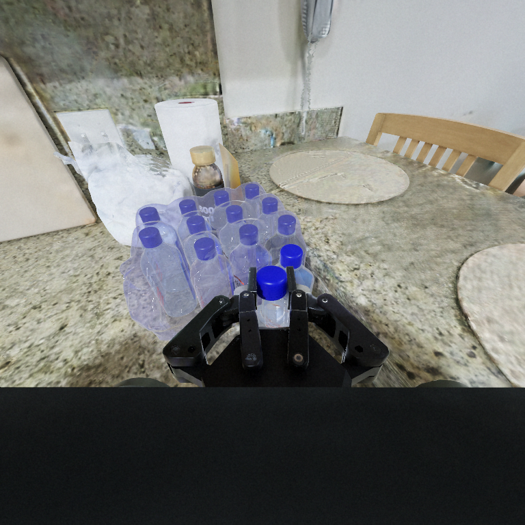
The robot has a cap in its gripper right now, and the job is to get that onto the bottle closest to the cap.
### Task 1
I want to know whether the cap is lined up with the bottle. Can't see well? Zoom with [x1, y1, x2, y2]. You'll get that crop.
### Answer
[220, 230, 320, 330]
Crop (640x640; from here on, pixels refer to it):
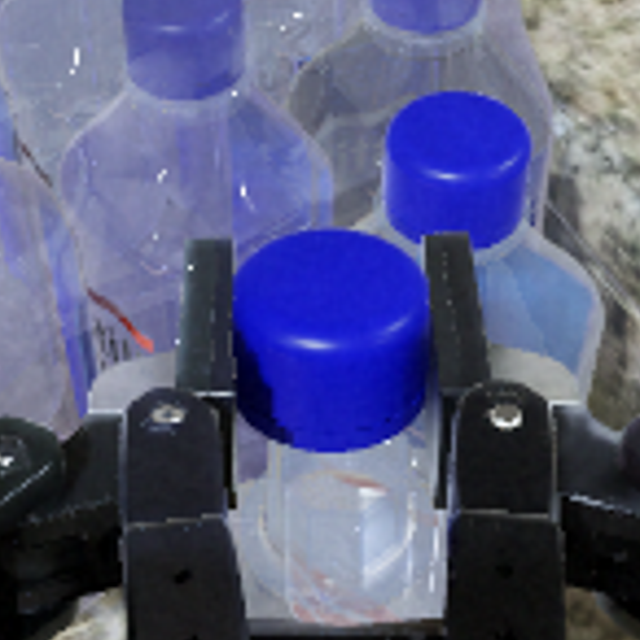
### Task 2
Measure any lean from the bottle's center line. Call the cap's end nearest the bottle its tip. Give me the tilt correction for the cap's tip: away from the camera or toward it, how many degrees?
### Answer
Away from the camera, 9°
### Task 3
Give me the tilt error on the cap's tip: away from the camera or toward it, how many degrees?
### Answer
Toward the camera, 9°
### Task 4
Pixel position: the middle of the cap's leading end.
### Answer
(328, 385)
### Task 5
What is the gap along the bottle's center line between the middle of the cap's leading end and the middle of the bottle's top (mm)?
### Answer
17.9 mm
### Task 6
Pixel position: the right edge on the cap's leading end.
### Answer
(427, 387)
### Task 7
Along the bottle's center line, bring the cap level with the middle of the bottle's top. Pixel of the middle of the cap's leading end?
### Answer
(327, 456)
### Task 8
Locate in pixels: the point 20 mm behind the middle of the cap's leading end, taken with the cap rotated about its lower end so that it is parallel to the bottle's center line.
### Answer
(330, 294)
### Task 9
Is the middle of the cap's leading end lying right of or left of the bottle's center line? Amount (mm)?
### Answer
Left, 1.8 mm
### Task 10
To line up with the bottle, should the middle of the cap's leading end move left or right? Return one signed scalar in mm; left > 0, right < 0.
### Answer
-1.8
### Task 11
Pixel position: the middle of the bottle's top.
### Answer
(339, 457)
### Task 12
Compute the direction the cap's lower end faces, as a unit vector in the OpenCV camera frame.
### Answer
[0.01, 0.82, 0.57]
